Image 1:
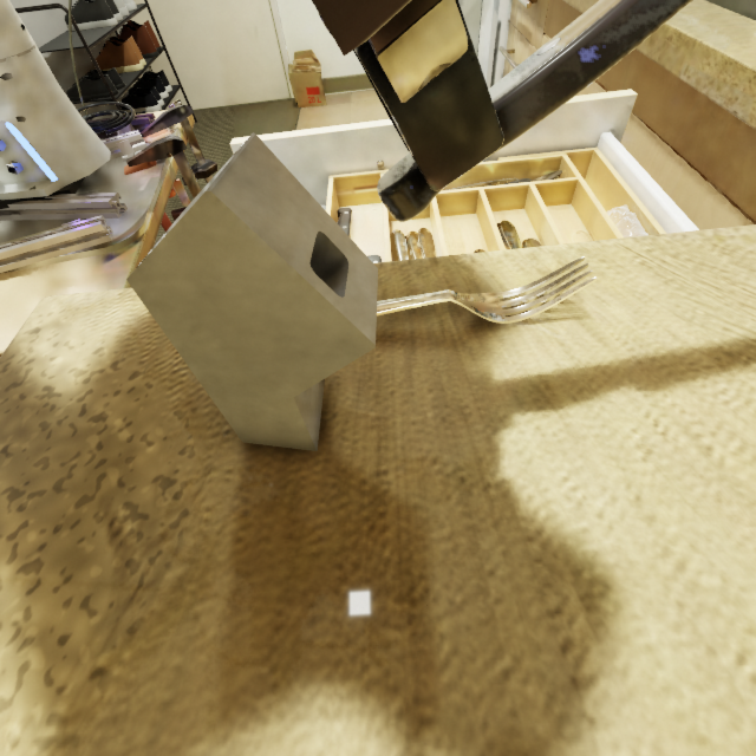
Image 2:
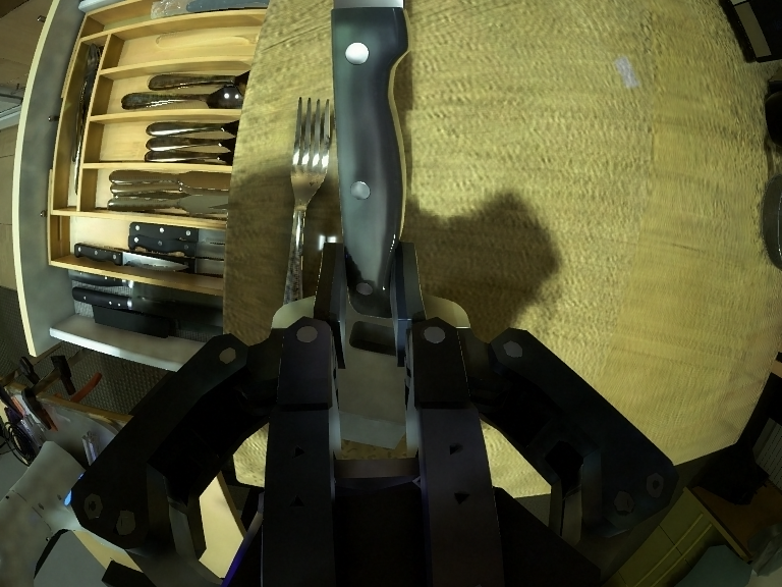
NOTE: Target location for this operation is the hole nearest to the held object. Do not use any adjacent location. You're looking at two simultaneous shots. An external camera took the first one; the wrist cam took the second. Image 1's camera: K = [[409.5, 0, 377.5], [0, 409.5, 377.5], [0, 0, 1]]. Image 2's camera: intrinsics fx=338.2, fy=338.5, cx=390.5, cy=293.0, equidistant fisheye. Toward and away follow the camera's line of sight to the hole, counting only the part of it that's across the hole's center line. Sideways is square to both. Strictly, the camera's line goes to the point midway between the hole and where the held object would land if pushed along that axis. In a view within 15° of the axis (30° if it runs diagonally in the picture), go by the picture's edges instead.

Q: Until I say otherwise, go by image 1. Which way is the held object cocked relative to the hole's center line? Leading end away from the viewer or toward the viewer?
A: toward
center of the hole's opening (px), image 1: (330, 263)
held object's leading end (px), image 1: (385, 205)
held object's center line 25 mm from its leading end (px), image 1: (458, 148)
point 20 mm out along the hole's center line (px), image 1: (378, 225)
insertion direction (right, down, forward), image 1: [-0.77, 0.44, 0.46]
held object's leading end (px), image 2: (377, 309)
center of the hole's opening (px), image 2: (377, 338)
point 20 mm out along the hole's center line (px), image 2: (383, 312)
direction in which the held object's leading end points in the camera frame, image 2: [-0.01, 0.71, 0.70]
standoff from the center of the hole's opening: 24.9 mm
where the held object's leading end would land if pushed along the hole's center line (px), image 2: (371, 342)
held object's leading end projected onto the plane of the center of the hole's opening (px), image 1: (325, 253)
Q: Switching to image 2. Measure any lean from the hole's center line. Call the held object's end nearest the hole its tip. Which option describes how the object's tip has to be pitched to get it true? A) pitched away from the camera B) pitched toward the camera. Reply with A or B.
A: A
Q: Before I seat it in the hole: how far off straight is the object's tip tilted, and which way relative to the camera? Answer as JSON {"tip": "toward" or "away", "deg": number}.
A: {"tip": "toward", "deg": 4}
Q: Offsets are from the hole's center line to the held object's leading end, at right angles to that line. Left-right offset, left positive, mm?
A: 2.4 mm
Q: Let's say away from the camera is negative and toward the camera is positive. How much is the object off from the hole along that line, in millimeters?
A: +2.8 mm
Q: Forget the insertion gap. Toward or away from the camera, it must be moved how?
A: Away from the camera
